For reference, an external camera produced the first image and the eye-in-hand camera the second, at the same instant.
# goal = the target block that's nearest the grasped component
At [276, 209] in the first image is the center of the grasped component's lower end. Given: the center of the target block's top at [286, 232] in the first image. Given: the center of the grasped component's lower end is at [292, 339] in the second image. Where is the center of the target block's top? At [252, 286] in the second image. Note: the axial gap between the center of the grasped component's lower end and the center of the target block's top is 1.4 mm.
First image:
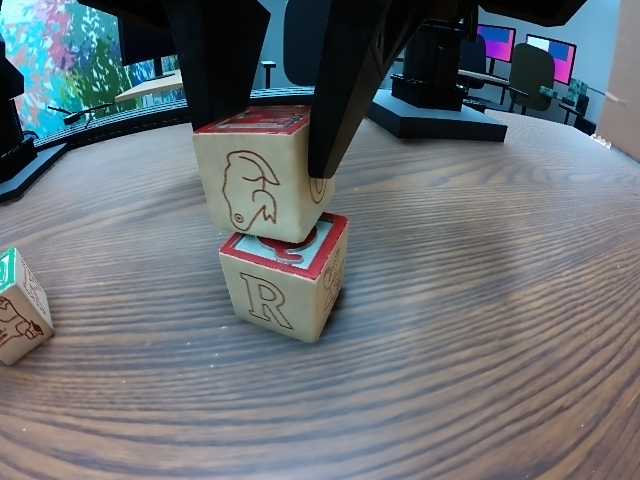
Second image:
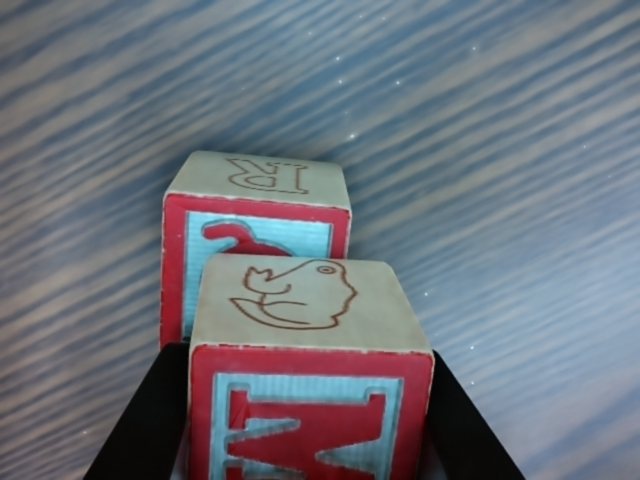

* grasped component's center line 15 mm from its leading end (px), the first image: [270, 165]
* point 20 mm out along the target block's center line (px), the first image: [283, 169]
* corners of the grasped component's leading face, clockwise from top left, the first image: [212, 227], [259, 184], [335, 193], [302, 245]
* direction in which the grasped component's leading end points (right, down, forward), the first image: [0.04, 0.80, 0.60]
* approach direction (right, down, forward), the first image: [-0.02, 0.78, 0.62]
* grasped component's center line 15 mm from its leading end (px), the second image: [298, 388]
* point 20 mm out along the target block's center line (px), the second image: [242, 345]
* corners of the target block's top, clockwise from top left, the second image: [161, 189], [354, 206], [333, 373], [157, 360]
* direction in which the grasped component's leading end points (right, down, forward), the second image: [-0.09, -0.34, 0.93]
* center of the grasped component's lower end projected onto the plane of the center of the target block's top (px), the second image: [292, 335]
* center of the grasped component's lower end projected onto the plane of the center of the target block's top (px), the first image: [277, 212]
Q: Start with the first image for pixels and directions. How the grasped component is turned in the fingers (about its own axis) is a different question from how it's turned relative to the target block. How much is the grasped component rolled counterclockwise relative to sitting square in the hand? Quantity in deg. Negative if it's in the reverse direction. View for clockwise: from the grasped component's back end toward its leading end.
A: -1
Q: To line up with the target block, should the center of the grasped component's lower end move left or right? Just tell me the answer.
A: right
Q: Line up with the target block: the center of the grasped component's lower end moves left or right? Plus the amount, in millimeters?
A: 2.5 mm right
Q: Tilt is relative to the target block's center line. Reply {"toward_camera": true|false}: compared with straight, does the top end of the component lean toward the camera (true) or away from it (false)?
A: {"toward_camera": false}
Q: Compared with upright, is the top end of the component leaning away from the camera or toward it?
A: away
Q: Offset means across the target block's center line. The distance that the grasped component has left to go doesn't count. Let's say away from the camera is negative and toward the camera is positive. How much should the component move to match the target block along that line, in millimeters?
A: +10.9 mm
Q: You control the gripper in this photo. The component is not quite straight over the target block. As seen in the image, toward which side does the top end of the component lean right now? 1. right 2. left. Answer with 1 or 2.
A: 2
